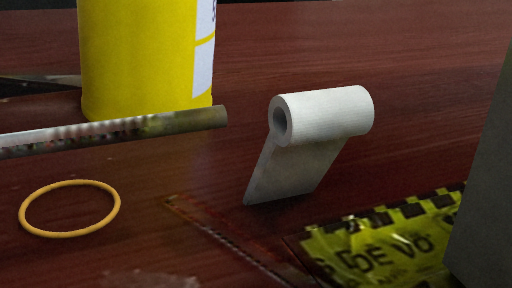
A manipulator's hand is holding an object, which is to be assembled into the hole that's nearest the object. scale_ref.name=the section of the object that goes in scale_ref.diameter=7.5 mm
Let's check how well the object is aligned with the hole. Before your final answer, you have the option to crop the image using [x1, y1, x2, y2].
[110, 10, 350, 250]
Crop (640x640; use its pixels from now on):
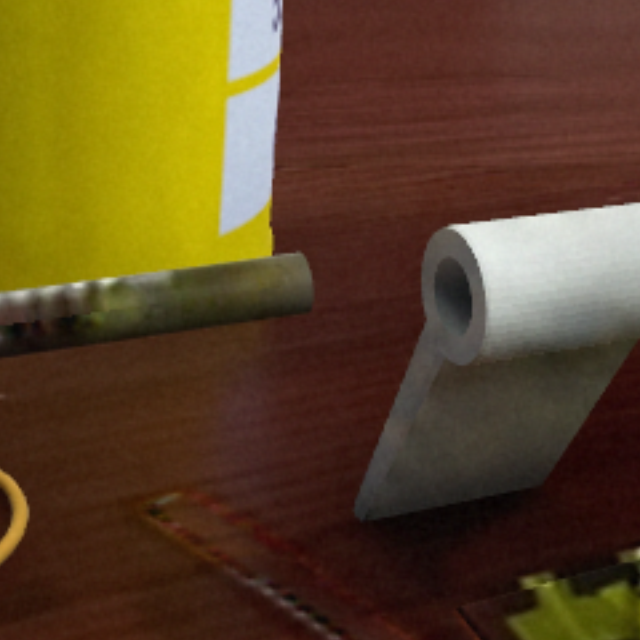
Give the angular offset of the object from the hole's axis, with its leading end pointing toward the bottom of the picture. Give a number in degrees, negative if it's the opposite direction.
-1
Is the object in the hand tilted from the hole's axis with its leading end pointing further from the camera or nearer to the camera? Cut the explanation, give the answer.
nearer
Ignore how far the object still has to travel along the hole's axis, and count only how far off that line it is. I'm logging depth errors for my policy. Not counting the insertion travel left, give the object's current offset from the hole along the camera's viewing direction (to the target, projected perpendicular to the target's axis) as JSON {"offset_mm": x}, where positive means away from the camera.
{"offset_mm": 7.5}
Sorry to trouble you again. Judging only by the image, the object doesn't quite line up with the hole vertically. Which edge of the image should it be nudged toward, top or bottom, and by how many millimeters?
Bottom, 4.1 mm
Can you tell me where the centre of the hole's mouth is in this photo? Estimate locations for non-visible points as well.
(452, 296)
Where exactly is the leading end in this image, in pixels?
(303, 283)
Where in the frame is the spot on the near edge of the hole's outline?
(471, 294)
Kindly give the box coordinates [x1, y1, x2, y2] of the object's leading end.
[293, 252, 313, 313]
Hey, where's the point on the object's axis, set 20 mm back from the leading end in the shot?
(140, 306)
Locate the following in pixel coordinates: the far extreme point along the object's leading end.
(294, 284)
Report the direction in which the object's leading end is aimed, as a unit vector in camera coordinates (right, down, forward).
[0.93, -0.15, 0.34]
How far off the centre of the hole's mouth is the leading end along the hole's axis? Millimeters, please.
15.8 mm
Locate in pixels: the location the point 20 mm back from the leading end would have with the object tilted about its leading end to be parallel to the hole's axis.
(143, 304)
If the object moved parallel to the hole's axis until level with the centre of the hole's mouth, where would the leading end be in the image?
(421, 267)
